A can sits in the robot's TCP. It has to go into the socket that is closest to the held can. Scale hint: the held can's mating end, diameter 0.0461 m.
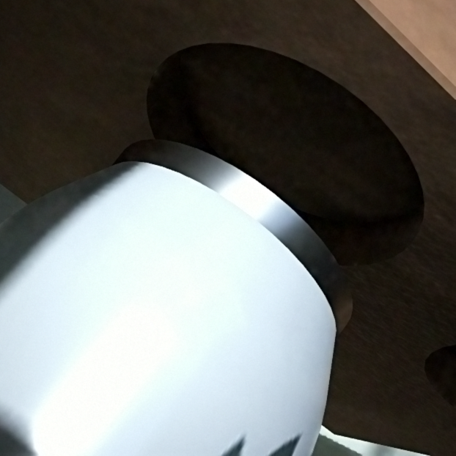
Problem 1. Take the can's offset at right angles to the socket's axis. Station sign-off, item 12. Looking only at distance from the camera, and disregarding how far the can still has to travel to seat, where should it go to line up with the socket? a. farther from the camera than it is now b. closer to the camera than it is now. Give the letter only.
b
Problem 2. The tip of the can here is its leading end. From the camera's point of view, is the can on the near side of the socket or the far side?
The far side.
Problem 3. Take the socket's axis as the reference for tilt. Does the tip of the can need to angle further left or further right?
Further left
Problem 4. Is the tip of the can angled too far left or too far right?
Too far right
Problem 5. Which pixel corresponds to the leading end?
(225, 247)
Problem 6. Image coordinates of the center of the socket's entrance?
(271, 173)
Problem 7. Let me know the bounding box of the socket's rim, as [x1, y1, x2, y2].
[147, 43, 423, 265]
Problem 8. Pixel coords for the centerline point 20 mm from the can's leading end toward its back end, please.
(143, 353)
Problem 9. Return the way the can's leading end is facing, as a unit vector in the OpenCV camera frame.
[0.57, -0.70, 0.43]
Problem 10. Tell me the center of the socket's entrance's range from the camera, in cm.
8.3 cm
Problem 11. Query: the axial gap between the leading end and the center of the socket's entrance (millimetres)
14
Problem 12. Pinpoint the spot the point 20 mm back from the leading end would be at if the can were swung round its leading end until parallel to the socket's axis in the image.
(153, 359)
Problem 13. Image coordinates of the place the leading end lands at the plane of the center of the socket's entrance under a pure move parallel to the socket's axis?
(267, 182)
